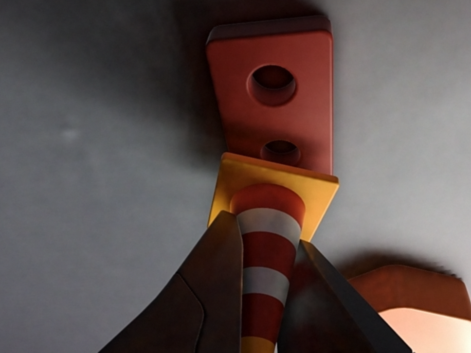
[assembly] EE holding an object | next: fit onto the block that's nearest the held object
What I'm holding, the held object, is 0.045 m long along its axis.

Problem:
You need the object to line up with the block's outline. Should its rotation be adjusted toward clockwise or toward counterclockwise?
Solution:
It should be adjusted toward counterclockwise.
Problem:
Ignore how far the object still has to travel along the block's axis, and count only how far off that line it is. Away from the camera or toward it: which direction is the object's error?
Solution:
Away from the camera.
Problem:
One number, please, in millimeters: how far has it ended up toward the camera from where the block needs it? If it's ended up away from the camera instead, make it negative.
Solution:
-21 mm
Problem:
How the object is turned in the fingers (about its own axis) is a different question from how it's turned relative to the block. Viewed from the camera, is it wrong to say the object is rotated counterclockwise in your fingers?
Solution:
No
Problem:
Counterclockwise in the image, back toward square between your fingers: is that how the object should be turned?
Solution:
No
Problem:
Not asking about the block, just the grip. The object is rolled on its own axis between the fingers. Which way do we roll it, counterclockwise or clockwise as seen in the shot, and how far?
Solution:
Clockwise, 13°
